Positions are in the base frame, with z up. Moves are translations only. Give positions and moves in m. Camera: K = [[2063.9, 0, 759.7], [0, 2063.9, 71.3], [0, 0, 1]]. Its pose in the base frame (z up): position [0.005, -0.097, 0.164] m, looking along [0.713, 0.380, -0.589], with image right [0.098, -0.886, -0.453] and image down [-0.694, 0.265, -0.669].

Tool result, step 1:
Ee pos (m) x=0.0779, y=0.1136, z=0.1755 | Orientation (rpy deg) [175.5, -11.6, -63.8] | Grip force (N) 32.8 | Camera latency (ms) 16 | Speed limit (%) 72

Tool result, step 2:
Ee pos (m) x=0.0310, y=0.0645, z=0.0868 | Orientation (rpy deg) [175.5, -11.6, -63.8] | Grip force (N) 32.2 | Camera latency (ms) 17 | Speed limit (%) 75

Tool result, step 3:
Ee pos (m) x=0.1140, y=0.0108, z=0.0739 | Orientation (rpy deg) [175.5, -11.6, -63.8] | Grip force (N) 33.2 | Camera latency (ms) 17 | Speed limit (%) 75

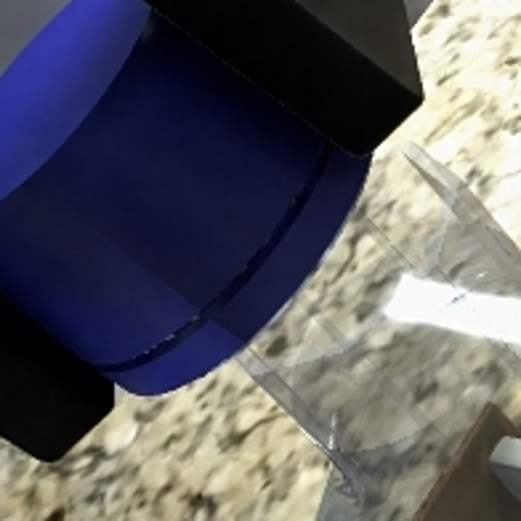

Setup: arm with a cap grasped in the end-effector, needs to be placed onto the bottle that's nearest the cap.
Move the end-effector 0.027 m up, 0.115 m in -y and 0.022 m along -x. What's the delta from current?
x=-0.0220, y=-0.1150, z=0.0270

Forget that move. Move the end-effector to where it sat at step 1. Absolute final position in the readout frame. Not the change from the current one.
x=0.0779, y=0.1136, z=0.1755

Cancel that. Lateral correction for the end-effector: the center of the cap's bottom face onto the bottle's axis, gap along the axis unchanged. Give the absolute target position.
x=0.1179, y=0.0089, z=0.0739
